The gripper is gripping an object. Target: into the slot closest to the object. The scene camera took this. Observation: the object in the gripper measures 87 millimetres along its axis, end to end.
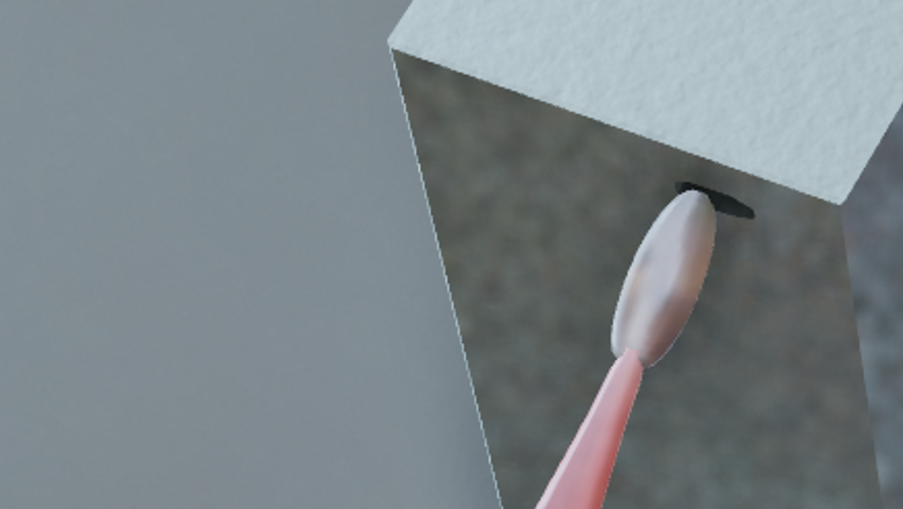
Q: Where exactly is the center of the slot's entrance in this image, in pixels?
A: [714, 200]
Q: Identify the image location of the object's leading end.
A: [699, 195]
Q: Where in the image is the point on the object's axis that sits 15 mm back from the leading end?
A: [636, 348]
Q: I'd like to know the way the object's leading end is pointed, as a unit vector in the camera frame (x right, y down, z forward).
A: [0.35, -0.86, 0.38]
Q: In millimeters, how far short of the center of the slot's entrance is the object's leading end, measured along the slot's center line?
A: 1.3 mm
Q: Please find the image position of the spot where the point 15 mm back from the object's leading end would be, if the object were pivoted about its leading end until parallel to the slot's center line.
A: [617, 329]
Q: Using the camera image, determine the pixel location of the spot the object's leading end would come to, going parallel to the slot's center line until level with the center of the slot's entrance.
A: [705, 184]
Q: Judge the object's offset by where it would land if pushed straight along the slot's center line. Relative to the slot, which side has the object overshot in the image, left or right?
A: Left
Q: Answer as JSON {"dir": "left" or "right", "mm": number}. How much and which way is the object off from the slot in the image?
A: {"dir": "left", "mm": 1.4}
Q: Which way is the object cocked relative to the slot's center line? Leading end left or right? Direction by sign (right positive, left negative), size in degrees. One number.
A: -8
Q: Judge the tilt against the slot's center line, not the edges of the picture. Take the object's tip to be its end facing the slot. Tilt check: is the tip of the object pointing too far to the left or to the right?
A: left
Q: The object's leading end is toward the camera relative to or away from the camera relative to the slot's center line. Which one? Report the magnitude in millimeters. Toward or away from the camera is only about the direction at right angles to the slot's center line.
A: 1.6 mm toward
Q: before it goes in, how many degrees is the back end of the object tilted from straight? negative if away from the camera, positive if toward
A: -7°
